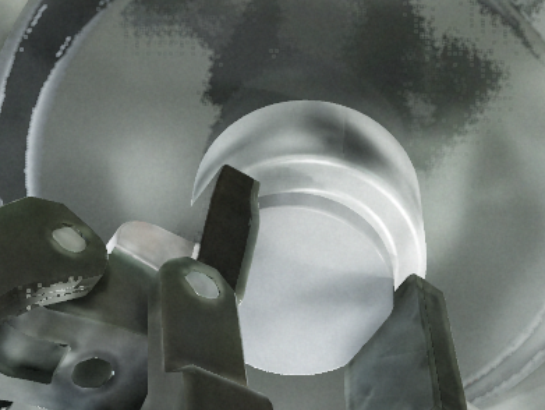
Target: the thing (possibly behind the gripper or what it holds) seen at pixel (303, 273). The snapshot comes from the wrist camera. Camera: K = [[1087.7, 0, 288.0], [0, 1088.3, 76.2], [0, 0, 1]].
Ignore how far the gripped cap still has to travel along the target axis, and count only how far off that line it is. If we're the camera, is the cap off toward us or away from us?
toward us
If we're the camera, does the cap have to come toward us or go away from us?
away from us
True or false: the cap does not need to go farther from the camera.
False
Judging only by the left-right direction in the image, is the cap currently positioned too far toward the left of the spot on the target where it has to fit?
Yes
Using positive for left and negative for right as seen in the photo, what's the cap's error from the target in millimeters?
+1 mm
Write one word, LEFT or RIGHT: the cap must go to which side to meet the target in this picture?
RIGHT
